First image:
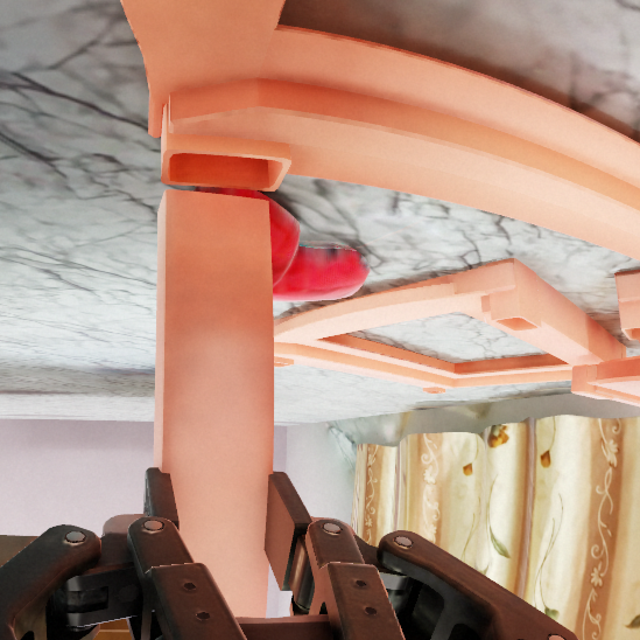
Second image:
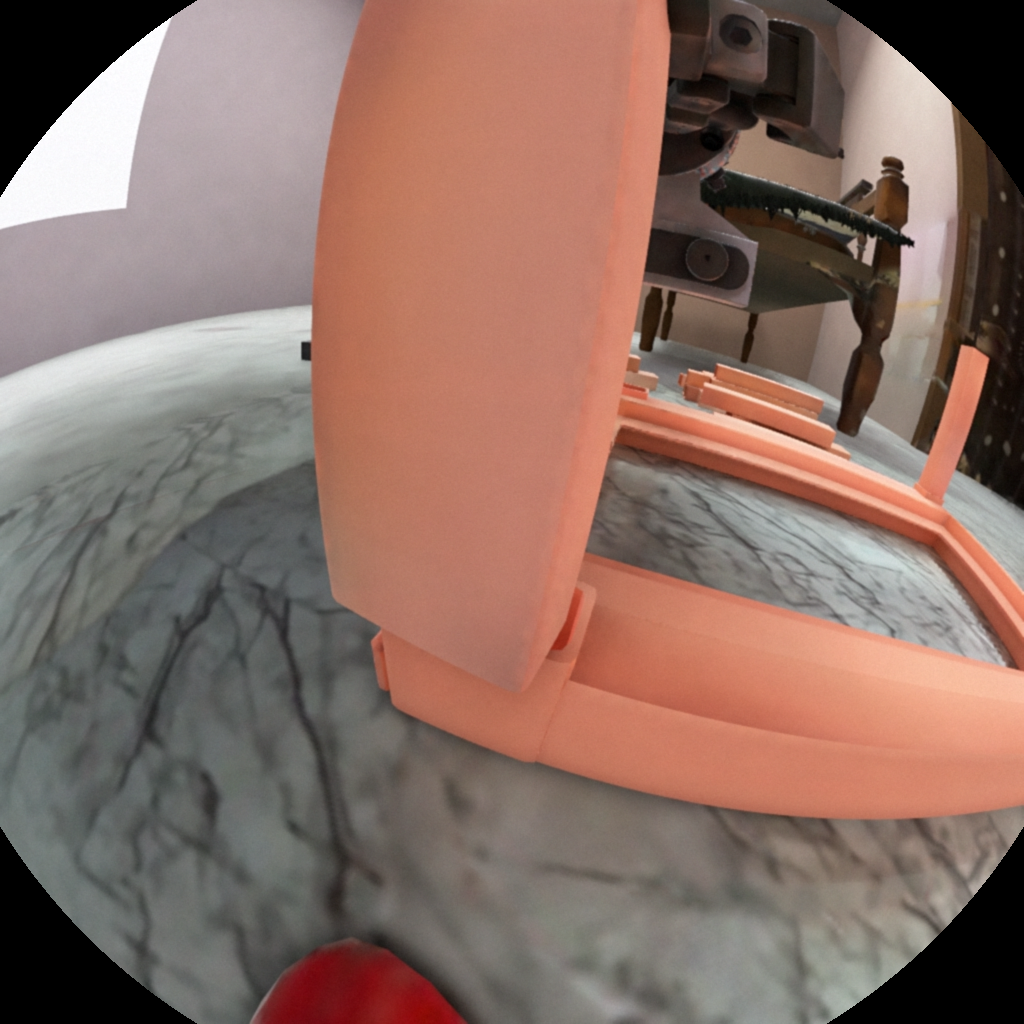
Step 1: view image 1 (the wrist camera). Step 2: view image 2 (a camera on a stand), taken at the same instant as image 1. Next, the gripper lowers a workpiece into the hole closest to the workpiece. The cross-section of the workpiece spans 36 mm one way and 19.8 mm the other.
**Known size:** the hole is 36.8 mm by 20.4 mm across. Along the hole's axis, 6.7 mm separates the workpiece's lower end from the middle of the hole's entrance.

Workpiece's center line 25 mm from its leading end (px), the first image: (213, 272)
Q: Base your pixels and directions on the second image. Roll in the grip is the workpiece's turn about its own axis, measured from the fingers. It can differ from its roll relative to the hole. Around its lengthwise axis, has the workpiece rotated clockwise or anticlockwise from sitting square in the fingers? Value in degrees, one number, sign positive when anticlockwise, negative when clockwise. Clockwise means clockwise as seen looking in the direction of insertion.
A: -3
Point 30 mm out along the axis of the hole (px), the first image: (226, 253)
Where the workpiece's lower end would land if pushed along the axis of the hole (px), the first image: (211, 190)
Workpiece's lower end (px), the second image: (448, 608)
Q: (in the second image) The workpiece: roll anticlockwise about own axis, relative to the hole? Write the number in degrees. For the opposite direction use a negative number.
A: -5
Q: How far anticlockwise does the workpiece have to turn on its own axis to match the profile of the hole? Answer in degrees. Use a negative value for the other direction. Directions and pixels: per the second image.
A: +5
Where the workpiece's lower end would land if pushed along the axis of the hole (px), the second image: (447, 635)
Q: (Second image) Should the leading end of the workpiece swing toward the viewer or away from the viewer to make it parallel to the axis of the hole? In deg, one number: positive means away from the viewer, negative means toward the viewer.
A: +1
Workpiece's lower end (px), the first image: (212, 206)
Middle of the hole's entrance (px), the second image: (490, 591)
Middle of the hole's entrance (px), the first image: (224, 170)
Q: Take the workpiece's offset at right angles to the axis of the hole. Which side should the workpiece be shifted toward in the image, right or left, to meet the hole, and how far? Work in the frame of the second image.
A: Right, 7.4 mm
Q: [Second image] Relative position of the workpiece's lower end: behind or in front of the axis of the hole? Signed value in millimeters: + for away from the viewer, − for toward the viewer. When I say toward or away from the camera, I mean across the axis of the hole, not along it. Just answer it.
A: -12.9
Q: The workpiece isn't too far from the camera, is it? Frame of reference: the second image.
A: No, it isn't.
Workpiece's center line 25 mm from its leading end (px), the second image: (455, 467)
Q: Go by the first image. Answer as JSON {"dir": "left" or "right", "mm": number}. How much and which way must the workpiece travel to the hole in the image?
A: {"dir": "right", "mm": 4.4}
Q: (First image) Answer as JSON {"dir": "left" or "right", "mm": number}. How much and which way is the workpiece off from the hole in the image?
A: {"dir": "left", "mm": 4.4}
